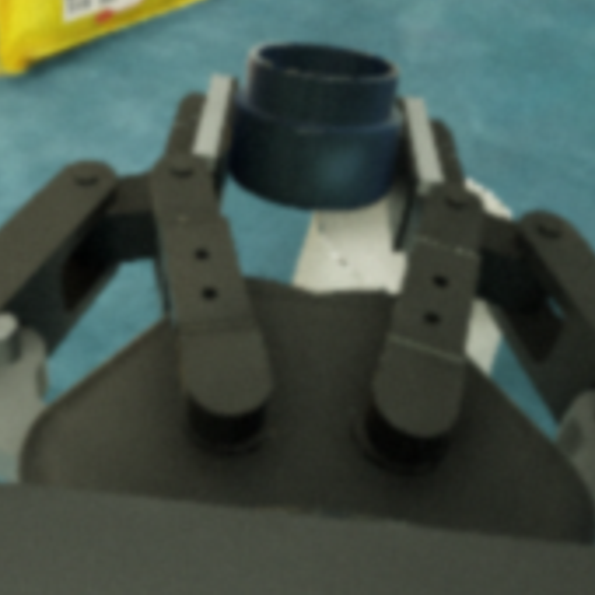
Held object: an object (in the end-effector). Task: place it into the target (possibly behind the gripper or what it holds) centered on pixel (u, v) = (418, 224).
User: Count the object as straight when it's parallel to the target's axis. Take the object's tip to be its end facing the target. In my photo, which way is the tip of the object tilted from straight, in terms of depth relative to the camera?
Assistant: Toward the camera
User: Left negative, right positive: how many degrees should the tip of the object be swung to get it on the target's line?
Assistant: -3°
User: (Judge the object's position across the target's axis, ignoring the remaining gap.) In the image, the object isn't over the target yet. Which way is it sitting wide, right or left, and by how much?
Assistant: Left, 30 mm
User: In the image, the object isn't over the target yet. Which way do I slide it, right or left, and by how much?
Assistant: Right, 30 mm
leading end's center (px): (307, 179)
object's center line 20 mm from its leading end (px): (318, 104)
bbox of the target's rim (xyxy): [320, 162, 518, 300]
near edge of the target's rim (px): (409, 296)
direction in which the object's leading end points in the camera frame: [-0.11, 0.92, 0.39]
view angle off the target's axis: 50°
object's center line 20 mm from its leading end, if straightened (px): (318, 114)
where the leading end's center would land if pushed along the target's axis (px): (303, 205)
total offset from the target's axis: 3.0 cm
